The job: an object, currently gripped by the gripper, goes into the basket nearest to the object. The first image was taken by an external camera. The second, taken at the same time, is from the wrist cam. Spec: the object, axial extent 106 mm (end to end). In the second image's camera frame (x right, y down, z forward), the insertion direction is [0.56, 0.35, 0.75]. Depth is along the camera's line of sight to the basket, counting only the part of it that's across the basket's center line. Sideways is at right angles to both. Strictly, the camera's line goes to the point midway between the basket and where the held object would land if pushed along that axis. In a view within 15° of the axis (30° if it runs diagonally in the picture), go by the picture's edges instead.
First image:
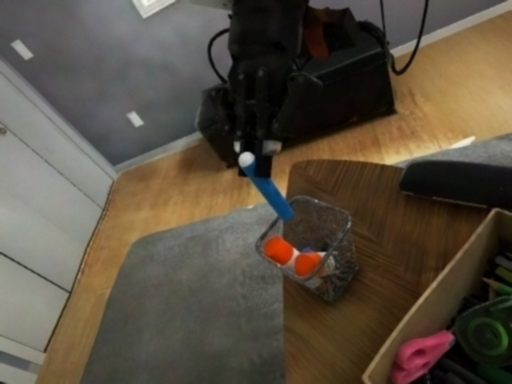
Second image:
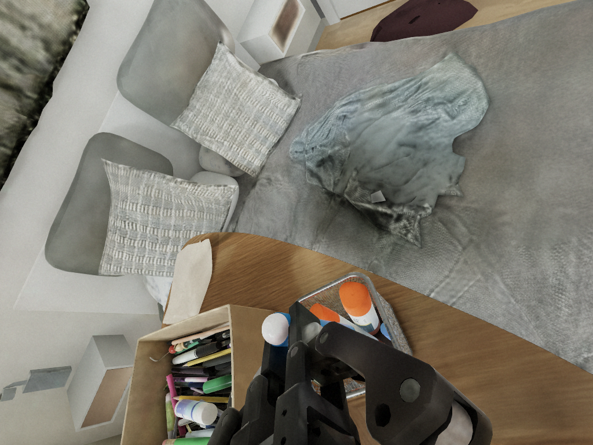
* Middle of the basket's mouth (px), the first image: (300,233)
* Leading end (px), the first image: (287,215)
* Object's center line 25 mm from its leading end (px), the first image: (278,202)
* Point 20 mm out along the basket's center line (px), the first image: (293,224)
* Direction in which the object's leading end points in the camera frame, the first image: [0.48, 0.61, 0.63]
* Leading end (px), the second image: (346,335)
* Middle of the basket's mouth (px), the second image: (339,334)
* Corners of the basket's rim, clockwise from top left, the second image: (291,306), (361,271), (406,374), (314,402)
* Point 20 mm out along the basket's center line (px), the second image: (329,333)
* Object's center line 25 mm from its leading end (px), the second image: (333,333)
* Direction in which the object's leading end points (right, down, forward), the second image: [0.56, 0.36, 0.75]
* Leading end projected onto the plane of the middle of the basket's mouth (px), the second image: (356,335)
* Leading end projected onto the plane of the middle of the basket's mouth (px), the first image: (293,224)

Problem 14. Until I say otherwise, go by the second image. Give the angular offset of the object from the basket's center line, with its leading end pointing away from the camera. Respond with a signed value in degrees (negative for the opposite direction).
0

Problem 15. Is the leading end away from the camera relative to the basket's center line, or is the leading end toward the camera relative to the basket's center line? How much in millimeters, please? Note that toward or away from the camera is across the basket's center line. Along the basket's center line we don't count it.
17.1 mm toward

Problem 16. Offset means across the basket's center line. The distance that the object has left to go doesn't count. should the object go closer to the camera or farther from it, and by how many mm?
farther from the camera, 17.1 mm

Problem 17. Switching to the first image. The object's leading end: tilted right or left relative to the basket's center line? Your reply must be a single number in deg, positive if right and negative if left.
1

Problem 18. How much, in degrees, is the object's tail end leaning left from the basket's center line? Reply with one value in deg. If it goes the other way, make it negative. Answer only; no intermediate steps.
1
